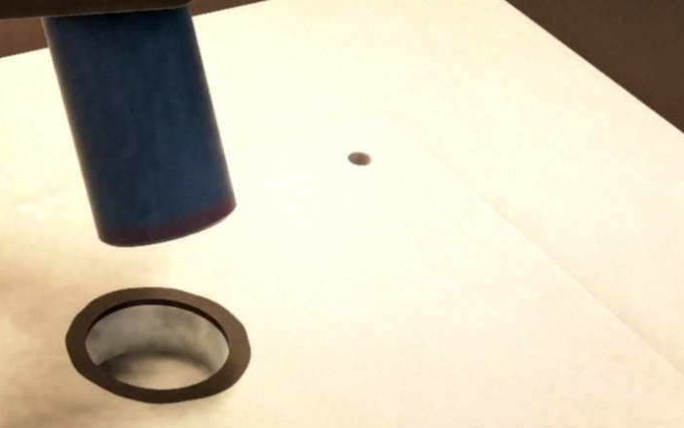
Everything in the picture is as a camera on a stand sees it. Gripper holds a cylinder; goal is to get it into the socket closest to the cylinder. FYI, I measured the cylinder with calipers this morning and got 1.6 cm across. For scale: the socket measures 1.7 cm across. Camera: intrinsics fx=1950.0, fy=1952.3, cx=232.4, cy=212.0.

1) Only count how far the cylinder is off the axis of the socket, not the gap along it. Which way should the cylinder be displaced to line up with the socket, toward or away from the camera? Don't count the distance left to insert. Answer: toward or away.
away
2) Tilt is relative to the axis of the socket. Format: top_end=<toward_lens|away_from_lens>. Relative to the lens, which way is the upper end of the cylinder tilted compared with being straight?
top_end=away_from_lens
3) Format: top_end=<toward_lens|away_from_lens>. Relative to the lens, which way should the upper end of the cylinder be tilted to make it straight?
top_end=toward_lens
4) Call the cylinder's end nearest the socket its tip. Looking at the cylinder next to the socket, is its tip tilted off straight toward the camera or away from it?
Its tip is tilted off toward the camera.
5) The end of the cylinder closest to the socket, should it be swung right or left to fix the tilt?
It should be swung left.
